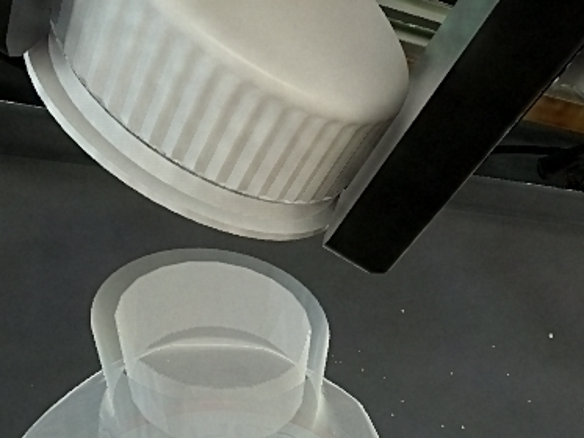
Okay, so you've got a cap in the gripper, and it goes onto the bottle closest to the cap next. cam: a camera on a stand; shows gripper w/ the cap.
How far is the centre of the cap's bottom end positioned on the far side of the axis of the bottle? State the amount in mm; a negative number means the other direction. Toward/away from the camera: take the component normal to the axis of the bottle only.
-0.1
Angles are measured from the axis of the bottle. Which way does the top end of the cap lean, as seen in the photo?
Right
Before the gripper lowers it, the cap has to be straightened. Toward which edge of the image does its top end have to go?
Left
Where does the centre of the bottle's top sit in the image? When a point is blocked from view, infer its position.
(219, 321)
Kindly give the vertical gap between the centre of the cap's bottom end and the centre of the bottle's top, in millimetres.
28.8 mm
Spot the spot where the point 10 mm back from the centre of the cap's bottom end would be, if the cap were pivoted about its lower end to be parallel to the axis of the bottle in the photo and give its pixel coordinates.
(206, 18)
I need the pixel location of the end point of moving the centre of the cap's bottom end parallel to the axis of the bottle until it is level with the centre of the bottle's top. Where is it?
(217, 322)
